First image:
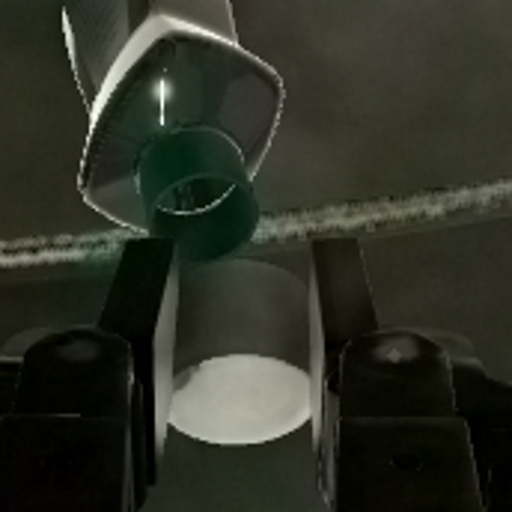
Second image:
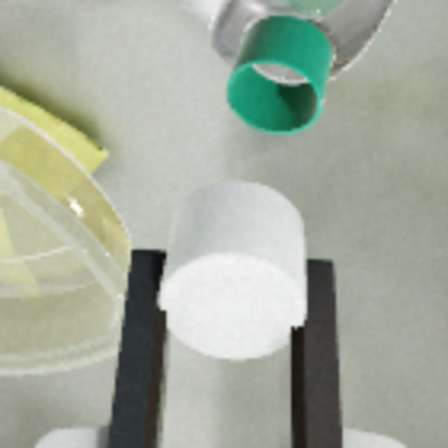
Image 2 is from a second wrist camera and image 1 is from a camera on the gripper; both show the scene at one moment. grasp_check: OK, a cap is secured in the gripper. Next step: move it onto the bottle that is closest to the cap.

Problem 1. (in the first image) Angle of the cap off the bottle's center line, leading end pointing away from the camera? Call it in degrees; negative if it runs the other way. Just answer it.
-8.8

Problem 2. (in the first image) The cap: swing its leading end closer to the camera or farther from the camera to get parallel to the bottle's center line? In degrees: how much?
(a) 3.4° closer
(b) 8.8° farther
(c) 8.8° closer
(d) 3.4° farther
b

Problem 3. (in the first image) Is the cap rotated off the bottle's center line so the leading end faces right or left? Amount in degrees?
10.7° right

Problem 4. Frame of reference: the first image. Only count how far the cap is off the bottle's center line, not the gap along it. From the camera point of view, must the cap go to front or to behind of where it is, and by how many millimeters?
To behind, 4.2 mm

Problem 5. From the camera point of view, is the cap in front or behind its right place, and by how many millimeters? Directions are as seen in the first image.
In front, 4.2 mm
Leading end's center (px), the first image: (236,309)
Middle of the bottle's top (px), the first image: (203,220)
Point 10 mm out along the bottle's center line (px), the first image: (212,252)
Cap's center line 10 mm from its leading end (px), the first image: (238,360)
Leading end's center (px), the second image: (237,232)
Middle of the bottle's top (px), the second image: (273,98)
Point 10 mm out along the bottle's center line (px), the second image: (264,132)
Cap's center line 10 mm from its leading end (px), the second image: (234,273)
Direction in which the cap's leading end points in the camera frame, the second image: [0.09, -0.49, 0.87]
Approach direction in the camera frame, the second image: [0.25, -0.62, 0.74]
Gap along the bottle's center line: 31.4 mm
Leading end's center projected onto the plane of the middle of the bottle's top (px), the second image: (270,114)
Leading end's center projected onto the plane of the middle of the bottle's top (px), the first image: (203,200)
